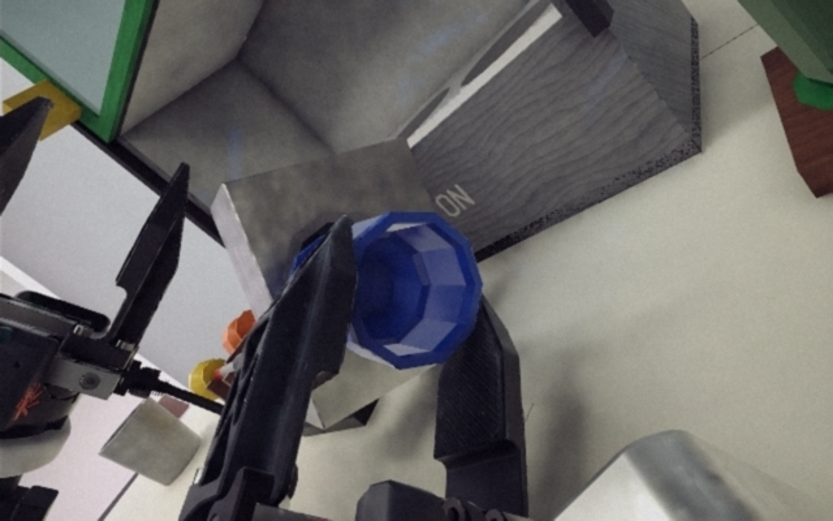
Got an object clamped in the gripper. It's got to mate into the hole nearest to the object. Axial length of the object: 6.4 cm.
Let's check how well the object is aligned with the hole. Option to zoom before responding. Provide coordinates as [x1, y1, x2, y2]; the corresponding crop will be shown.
[220, 160, 460, 400]
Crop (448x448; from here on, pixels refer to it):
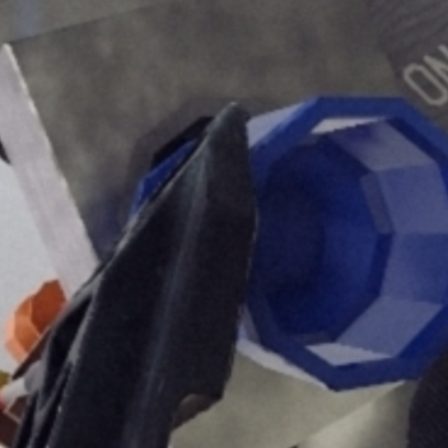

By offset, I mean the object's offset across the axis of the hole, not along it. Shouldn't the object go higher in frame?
Yes

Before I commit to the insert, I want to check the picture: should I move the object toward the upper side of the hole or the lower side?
Move it toward the upper side in the picture.

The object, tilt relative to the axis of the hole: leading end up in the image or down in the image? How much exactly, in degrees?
up, 6°

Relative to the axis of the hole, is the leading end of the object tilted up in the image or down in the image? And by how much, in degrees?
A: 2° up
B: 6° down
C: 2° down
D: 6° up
D

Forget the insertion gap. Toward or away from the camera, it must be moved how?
Away from the camera

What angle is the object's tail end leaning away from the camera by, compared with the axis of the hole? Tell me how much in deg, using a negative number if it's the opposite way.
-2

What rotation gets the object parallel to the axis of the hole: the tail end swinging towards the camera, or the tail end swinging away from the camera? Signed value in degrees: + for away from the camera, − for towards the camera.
2
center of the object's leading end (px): (224, 238)
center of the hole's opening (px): (239, 210)
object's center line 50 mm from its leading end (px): (330, 239)
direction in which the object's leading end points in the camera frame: [-0.49, 0.05, 0.87]
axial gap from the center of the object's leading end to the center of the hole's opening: 4.6 mm
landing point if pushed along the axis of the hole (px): (217, 241)
